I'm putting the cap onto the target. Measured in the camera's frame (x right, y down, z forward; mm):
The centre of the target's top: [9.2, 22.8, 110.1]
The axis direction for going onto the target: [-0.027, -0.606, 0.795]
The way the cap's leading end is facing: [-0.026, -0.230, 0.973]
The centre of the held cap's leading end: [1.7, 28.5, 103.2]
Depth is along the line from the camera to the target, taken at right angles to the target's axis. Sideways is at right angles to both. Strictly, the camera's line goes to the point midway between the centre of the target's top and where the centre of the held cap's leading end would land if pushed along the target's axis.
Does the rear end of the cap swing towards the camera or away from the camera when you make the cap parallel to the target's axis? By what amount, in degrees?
24.0 deg away
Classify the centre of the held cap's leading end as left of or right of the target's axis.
Left
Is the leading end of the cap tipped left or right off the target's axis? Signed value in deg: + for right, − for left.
-2.1
